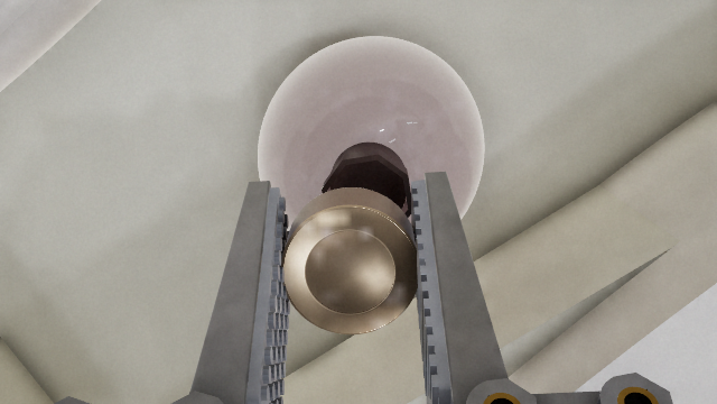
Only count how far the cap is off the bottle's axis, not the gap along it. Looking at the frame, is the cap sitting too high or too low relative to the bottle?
Too low

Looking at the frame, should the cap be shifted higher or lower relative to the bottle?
Higher

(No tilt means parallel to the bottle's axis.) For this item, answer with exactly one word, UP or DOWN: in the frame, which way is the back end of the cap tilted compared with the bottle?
DOWN

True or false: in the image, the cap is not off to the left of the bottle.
False

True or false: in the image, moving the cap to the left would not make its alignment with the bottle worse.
False

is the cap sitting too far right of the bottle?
no
